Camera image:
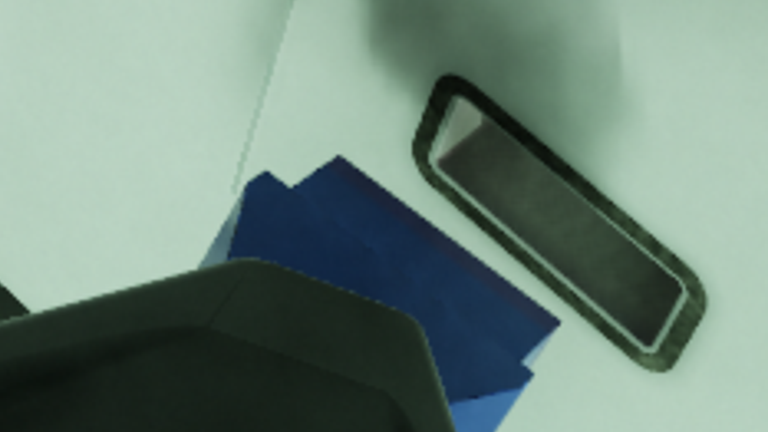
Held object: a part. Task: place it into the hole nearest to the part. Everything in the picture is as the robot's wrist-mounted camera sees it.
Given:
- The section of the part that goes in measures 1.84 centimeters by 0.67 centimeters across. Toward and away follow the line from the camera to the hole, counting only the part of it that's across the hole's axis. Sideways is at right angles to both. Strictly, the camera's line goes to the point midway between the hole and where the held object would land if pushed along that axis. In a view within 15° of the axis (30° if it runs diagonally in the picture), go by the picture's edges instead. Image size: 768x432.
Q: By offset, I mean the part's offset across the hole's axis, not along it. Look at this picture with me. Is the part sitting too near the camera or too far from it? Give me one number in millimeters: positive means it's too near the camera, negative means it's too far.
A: -2.6 mm
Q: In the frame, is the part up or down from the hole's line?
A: It's up from the line in the frame.
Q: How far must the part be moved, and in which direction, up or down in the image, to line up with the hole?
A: 2.8 mm down
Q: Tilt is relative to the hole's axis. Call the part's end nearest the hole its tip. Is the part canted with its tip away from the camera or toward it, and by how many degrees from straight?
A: Tip away from the camera, 24°
